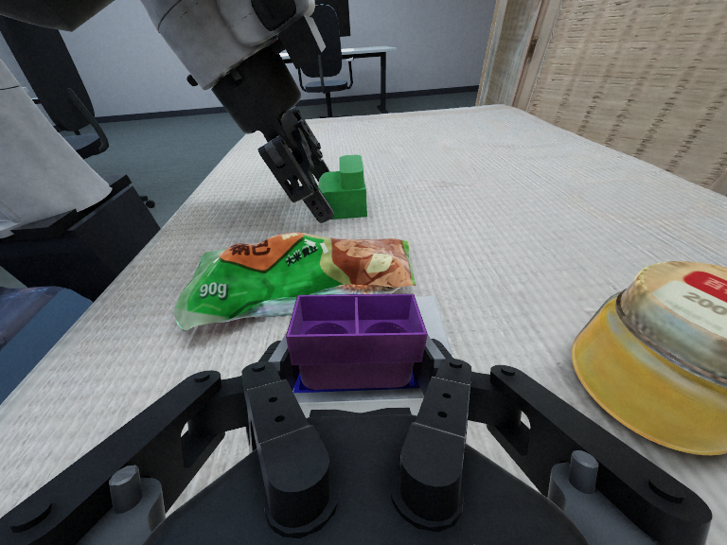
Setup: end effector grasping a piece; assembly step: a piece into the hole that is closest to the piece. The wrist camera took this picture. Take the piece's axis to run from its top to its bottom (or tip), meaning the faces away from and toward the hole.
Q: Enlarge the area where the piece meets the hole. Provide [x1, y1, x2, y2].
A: [250, 260, 460, 470]
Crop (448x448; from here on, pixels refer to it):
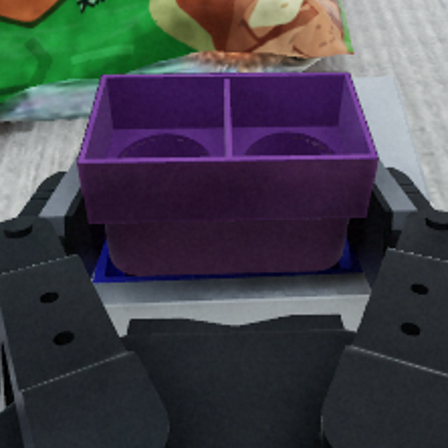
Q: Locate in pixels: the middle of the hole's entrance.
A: (227, 214)
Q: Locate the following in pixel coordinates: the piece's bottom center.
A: (227, 227)
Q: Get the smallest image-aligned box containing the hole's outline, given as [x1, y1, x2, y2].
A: [104, 160, 352, 277]
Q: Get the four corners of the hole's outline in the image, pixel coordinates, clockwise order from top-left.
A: (121, 169), (334, 160), (352, 267), (104, 277)
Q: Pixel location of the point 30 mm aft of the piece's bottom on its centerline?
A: (227, 142)
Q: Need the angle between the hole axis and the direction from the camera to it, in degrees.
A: 30.0 degrees
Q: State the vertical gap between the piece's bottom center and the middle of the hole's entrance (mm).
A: 5.3 mm
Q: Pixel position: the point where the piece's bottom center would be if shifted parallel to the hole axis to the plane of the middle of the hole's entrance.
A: (228, 236)
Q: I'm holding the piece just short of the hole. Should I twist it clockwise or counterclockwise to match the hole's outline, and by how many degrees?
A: Clockwise, 1.7 degrees.
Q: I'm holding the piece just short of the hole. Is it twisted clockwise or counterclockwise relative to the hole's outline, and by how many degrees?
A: Counterclockwise, 1.7 degrees.
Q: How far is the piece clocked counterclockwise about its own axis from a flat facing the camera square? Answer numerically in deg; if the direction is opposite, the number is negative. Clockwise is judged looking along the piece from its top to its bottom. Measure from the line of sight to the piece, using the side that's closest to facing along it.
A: 1.6
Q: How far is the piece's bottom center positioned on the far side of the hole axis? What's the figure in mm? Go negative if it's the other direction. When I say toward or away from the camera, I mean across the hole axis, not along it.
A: -6.5
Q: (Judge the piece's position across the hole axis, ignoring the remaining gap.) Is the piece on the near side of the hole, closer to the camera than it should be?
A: Yes
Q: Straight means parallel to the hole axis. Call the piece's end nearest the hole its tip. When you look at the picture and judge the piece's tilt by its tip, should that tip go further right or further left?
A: The tip should go further right.
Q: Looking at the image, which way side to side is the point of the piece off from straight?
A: Left
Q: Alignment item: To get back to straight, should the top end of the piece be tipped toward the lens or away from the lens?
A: The top end should be tipped 10.3° toward the lens.
